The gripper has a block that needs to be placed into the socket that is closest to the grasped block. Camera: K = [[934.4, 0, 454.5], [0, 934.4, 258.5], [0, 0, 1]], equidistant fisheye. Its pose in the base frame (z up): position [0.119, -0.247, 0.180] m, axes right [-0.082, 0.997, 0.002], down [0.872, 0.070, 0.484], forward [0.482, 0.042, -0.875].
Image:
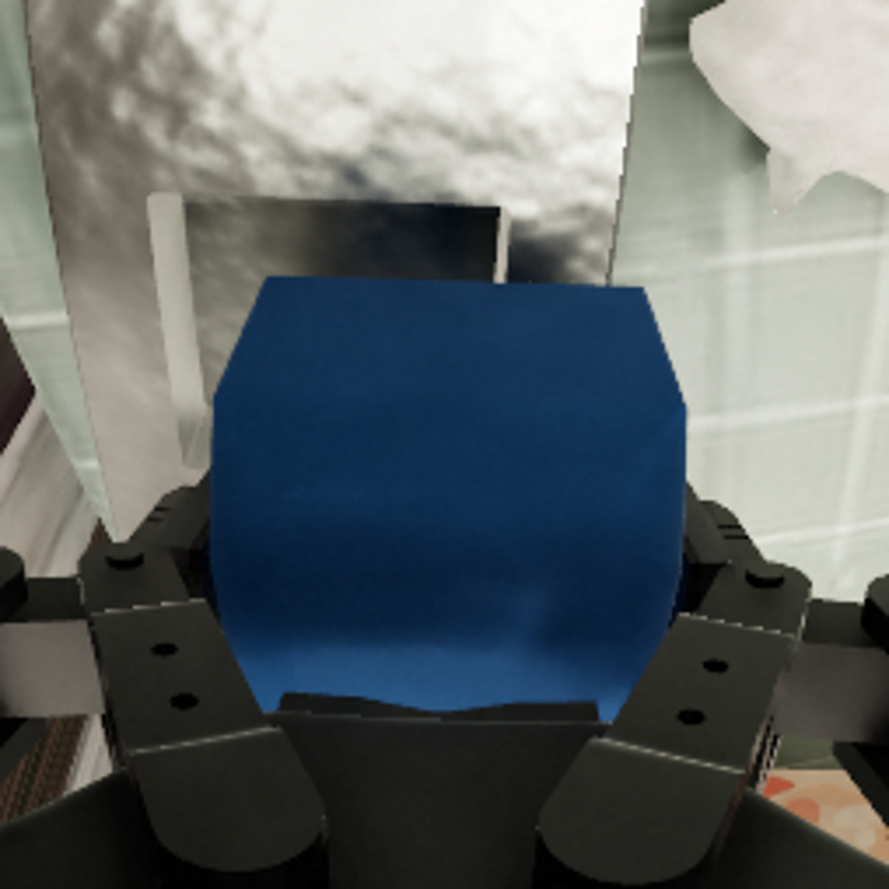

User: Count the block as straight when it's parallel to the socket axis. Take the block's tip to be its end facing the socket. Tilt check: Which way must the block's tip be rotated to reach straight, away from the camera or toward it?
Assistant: The tip must be rotated 4° toward the camera.
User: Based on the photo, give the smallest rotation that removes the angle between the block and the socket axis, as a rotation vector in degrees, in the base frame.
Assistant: [-2, 4, 0]
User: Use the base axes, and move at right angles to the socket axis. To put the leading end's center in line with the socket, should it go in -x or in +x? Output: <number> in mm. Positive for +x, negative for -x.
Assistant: -3.4
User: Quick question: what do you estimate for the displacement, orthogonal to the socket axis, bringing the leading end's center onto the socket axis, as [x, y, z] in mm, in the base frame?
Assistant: [-3.4, -24.2, 0.0]
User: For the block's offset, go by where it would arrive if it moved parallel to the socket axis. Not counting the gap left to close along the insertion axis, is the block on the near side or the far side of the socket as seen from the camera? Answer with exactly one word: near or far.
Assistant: far
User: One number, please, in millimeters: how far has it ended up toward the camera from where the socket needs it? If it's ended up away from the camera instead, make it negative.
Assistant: -2.6 mm
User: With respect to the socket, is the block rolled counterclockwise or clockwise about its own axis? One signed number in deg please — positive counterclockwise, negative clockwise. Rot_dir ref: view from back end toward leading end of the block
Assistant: 1
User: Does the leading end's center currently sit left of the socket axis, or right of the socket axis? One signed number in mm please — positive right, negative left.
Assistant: 24.3
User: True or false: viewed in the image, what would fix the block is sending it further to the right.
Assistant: False
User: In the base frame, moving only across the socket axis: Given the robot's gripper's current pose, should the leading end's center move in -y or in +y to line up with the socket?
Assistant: -y
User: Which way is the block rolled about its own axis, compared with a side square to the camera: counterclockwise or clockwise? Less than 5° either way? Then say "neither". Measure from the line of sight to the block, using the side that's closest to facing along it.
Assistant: neither
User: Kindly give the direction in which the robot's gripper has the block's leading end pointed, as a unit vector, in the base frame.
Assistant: [0.07, 0.03, -1.00]
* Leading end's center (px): [450, 439]
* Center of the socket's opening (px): [328, 352]
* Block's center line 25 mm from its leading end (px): [447, 531]
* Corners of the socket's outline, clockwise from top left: [146, 193], [511, 206], [486, 484], [184, 468]
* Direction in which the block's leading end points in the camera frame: [0.02, -0.42, 0.91]
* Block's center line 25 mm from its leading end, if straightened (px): [450, 539]
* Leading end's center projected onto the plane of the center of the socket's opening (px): [451, 375]
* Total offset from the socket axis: 24.5 mm
